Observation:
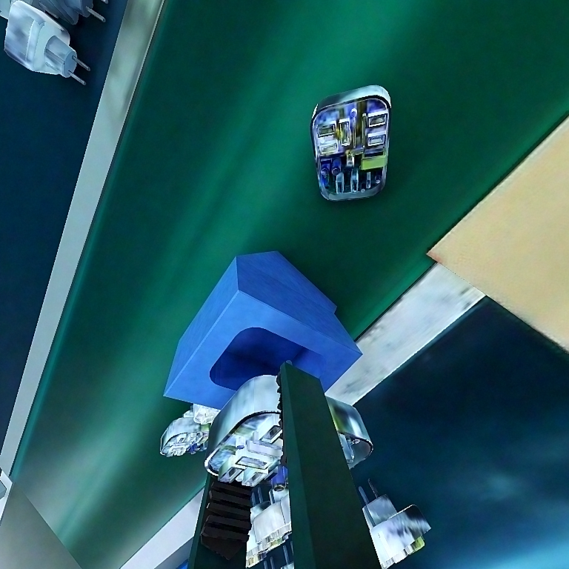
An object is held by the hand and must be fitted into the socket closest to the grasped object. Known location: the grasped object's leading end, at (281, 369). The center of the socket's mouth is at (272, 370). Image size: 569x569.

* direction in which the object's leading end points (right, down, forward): [-0.12, -0.46, 0.88]
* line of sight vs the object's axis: 49 degrees
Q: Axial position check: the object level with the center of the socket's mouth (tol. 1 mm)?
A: yes
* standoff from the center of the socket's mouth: 1 mm
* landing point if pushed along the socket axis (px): (280, 368)
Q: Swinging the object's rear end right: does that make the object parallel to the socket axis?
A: yes
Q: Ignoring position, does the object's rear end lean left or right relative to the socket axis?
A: left
